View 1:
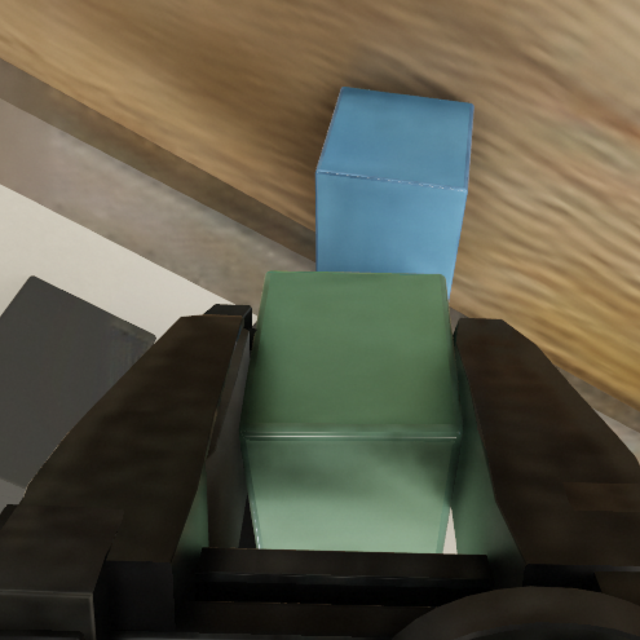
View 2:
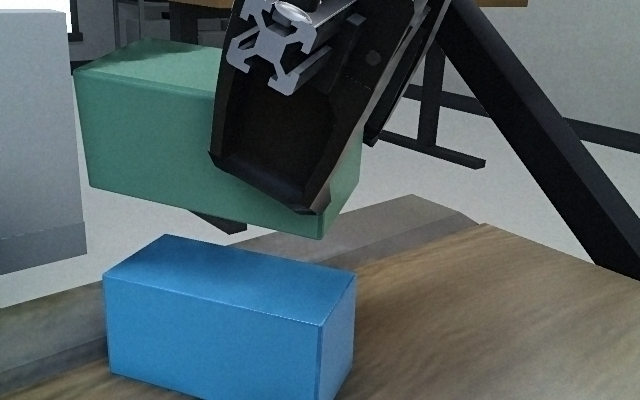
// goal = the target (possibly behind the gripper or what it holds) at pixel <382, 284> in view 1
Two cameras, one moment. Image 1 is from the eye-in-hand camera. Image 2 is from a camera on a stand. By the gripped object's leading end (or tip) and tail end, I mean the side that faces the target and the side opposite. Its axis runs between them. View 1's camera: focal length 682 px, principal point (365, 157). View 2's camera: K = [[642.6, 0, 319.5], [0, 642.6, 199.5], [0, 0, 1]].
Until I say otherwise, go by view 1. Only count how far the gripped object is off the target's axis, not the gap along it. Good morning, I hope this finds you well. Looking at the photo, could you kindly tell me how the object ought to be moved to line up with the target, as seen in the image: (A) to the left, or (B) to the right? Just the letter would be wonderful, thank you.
B
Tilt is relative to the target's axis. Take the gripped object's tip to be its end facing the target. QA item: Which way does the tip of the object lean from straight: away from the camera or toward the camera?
The tip leans 4° away from the camera.
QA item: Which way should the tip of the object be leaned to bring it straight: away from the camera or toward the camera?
The tip should be leaned 4° toward the camera.
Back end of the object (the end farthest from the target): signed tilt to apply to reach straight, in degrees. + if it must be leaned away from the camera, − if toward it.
4°
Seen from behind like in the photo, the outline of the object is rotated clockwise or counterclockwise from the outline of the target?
counterclockwise
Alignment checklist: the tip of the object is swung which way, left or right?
left
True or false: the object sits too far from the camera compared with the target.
True
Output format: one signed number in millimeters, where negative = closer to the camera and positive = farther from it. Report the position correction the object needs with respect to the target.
-2.5
